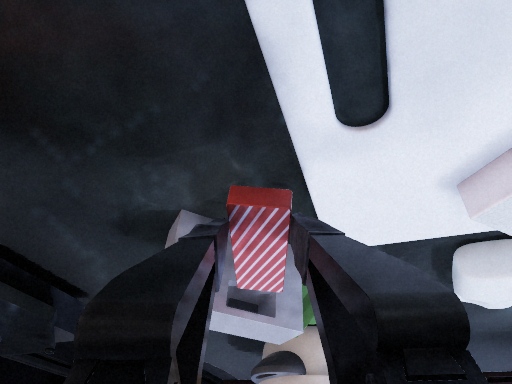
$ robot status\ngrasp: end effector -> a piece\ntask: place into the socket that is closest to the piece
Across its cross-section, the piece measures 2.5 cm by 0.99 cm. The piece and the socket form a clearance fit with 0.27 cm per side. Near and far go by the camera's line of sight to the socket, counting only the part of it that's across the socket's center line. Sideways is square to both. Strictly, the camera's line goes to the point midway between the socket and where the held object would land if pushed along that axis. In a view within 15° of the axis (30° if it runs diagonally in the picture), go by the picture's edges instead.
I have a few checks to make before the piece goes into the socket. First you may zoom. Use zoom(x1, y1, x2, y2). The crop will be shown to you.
zoom(160, 130, 400, 370)
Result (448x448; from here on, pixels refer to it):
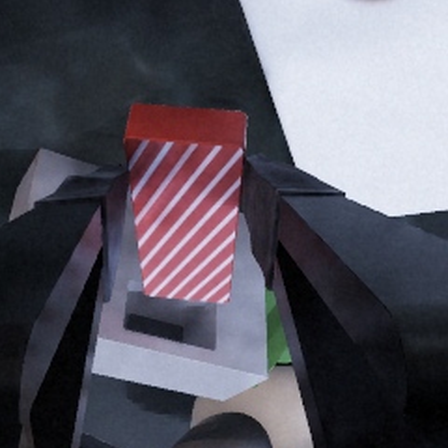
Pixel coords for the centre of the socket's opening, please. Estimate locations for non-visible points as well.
(172, 315)
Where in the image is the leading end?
(187, 284)
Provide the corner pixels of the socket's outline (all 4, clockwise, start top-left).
(128, 279), (216, 303), (215, 351), (122, 328)
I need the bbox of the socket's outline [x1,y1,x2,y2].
[122, 279, 216, 351]
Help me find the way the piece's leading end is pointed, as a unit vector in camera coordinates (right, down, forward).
[0.02, 0.64, 0.77]
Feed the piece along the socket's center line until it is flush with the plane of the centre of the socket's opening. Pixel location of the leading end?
(172, 297)
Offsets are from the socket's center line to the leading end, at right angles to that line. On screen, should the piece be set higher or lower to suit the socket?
lower
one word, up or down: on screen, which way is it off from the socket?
up
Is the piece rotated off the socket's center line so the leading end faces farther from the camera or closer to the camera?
farther
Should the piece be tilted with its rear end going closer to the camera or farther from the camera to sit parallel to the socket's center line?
farther
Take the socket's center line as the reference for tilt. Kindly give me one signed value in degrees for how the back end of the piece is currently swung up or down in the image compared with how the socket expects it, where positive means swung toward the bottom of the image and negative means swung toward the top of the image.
-19°
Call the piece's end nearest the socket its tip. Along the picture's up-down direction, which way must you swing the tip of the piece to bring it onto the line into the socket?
Upward
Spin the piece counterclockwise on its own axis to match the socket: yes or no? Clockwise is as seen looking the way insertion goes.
yes
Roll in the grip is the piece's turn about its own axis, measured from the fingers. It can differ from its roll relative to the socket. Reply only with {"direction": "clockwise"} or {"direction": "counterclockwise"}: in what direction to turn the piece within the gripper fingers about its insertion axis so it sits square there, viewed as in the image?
{"direction": "counterclockwise"}
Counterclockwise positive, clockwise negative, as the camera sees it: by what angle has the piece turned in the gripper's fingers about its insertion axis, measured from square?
-7°
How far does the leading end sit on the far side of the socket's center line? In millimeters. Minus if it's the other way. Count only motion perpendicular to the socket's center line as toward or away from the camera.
3.9
